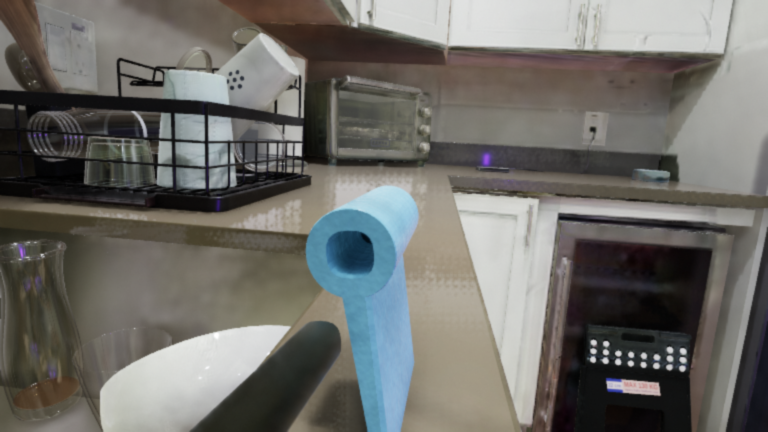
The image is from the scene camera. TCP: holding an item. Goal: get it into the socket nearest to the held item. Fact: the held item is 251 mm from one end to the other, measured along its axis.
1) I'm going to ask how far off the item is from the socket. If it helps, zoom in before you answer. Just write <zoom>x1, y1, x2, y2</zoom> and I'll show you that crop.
<zoom>160, 102, 490, 432</zoom>
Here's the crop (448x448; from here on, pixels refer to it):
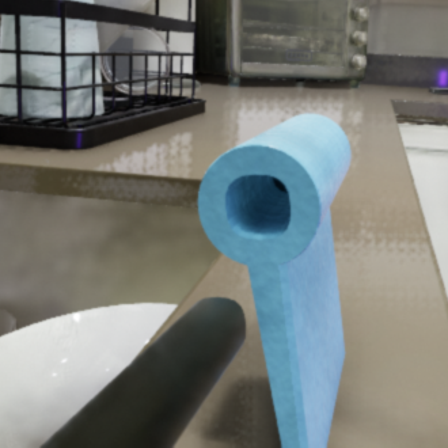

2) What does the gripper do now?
Tilt the item's rear end 6 degrees down in the image, pivoting on its leading end. Shift the item 0.010 m up in the image. Then guide it straight in.

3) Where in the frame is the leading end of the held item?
[220, 322]

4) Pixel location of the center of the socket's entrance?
[257, 207]

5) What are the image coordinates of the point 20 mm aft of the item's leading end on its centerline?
[166, 385]

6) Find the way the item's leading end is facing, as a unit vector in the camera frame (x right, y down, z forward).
[0.15, -0.05, 0.99]

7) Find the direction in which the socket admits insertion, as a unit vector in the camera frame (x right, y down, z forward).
[0.16, -0.16, 0.97]

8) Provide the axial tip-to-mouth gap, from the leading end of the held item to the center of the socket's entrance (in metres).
0.026

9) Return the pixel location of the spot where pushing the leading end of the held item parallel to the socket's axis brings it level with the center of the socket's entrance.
[264, 259]
